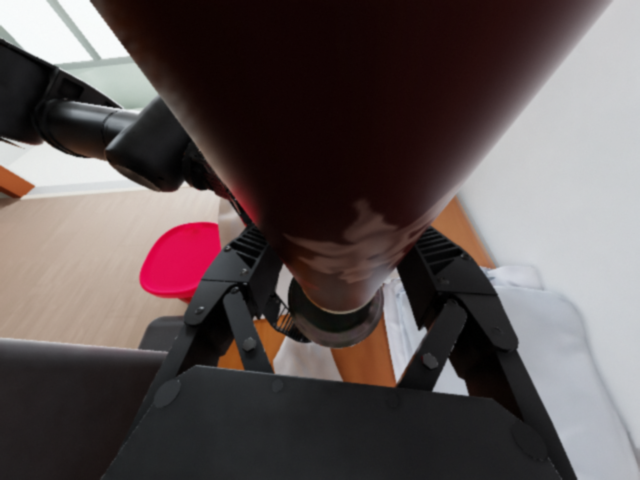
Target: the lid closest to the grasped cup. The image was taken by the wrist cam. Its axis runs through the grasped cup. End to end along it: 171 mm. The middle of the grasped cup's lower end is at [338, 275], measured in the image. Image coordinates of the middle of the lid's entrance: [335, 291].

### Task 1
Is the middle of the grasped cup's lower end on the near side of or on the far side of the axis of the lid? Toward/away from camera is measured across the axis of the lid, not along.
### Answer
far side
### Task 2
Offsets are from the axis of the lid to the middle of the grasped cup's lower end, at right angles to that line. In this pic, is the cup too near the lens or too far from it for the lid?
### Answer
Too far
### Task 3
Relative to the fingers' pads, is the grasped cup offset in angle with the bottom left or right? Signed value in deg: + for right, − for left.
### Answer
0
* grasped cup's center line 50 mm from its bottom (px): [339, 246]
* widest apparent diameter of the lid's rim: 77 px
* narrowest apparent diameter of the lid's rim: 75 px
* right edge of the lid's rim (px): [374, 292]
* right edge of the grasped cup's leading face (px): [376, 275]
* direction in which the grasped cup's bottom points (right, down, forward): [0.08, 0.53, 0.85]
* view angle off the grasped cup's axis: 22°
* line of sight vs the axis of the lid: 18°
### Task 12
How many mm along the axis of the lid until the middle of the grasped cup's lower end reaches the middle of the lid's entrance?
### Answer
Hard to tell at this size: probably 2 to 22 mm. A closer look would settle it.
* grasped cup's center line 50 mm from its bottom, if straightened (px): [339, 245]
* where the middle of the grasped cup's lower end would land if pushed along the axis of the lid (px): [338, 283]
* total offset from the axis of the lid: 8.9 mm
